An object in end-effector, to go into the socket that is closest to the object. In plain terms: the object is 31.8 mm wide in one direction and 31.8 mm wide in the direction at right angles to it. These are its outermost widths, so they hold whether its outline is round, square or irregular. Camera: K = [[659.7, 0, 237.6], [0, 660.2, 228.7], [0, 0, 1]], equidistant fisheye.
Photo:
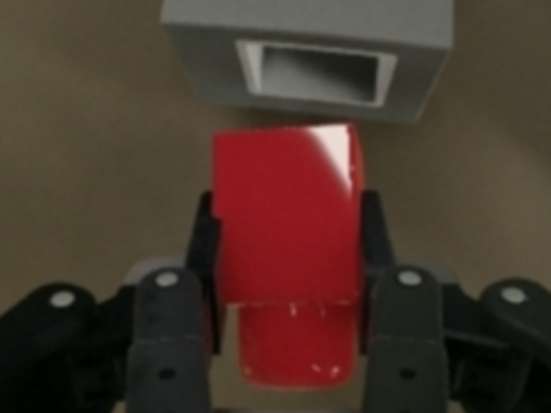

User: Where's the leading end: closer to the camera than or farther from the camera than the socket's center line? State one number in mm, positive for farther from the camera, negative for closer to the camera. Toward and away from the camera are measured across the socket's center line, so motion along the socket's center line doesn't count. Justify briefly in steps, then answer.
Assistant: Leading end at [293, 146], socket at [316, 75]
Gap along the axis ≈ 19.7 mm
Pushed straight in, it lands at [301, 71]
Its miss has a component of 2.8 px closer to the camera
Scale that way ≈ 1.43 px/mm
Offset = 2.8 / 1.43 = 2.0 mm
Final answer: -2.0
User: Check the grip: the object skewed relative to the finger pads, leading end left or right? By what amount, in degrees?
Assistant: left, 1 degree
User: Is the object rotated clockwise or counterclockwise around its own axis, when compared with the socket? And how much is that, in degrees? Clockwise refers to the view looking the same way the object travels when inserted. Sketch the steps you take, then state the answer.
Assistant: Across its leading end, its midline runs from [229, 151] to [358, 142]
Matched to the socket, that would run from [228, 149] to [359, 145]
So it's rolled about 8° counterclockwise
Final answer: counterclockwise, 8 degrees
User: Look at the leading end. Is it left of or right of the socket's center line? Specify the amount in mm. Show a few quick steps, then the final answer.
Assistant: Leading end at [293, 146], socket at [316, 75]
Gap along the axis ≈ 19.7 mm
Pushed straight in, it lands at [301, 71]
Its miss has a component of 14.5 px left
Scale that way ≈ 3.99 px/mm
Offset = 14.5 / 3.99 = 3.6 mm
Final answer: left, 3.6 mm
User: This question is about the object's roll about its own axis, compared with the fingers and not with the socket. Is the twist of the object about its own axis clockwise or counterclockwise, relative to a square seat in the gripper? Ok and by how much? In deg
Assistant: counterclockwise, 9 degrees
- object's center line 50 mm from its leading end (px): [296, 357]
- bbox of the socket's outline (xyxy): [245, 44, 387, 103]
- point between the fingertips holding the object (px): [290, 223]
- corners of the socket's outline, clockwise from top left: [245, 44], [387, 57], [374, 103], [257, 91]
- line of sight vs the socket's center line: 69 degrees
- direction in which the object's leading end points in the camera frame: [0.00, -0.99, 0.16]
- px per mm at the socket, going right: 4.0
